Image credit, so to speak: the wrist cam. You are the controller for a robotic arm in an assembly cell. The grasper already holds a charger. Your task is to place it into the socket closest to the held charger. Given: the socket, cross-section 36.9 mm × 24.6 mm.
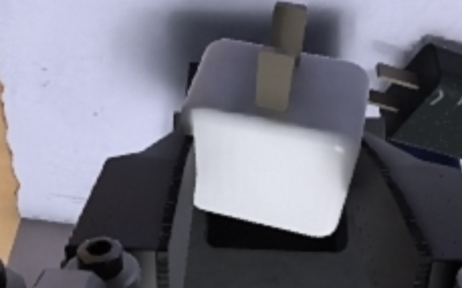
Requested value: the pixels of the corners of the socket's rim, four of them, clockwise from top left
(208, 156), (344, 161), (348, 253), (203, 247)
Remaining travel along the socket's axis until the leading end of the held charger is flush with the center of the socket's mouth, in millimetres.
Can't tell exactly when looking along the axis: probably 6 to 23 mm. A look from the side would help.
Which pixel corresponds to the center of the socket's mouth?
(275, 203)
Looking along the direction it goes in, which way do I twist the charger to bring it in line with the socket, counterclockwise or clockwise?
Twist it 13° counterclockwise.
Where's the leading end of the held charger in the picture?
(267, 187)
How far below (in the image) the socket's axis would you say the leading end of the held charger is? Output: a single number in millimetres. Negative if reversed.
-0.7
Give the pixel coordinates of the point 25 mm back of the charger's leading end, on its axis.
(274, 124)
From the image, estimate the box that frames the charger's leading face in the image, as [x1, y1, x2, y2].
[192, 140, 338, 242]
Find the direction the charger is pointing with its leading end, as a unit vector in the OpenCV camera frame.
[0.02, 0.63, 0.78]
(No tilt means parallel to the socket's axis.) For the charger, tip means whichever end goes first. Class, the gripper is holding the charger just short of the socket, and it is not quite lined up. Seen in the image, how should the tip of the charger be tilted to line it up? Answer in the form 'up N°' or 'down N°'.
up 17°
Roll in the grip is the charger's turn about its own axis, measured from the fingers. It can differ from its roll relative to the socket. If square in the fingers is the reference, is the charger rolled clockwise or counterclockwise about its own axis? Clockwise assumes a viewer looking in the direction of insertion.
Clockwise
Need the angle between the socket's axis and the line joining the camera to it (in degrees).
15
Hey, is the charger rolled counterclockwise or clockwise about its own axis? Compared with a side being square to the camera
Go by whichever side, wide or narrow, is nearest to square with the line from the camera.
Clockwise
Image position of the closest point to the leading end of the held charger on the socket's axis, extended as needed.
(279, 190)
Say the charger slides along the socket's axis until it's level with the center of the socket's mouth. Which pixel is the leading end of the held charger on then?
(264, 200)
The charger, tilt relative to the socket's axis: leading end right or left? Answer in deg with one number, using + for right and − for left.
-1
